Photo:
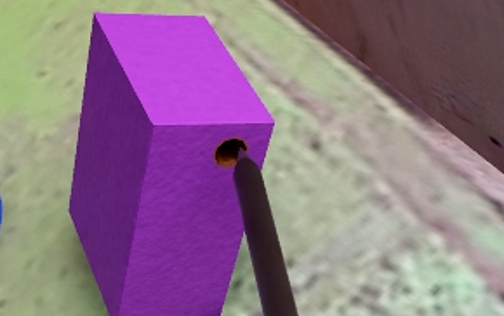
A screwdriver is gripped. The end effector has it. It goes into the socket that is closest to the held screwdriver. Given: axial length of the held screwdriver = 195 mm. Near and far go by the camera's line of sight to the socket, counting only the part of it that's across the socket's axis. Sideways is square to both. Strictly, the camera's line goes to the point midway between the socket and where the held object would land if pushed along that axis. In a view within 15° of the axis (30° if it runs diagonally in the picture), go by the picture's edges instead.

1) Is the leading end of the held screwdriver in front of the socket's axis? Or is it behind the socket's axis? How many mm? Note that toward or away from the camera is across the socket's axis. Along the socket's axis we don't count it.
in front, 4 mm
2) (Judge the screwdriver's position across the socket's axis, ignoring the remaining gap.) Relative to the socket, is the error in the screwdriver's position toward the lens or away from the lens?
Toward the lens
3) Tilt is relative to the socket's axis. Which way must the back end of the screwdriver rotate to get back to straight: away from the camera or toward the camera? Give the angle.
Away from the camera, 8°
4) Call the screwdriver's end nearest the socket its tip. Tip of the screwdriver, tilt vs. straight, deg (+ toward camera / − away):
-8°
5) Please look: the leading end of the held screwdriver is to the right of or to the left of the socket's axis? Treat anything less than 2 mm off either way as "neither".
right
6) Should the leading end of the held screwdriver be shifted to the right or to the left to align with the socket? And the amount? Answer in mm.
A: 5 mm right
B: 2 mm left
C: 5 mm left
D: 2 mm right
B
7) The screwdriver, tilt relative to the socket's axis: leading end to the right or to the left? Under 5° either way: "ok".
right
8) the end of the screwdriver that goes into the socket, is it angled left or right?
right
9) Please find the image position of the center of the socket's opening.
[230, 152]
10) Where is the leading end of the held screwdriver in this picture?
[240, 146]
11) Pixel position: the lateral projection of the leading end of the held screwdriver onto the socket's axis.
[236, 162]
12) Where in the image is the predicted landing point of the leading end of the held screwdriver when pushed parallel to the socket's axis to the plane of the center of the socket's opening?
[234, 136]
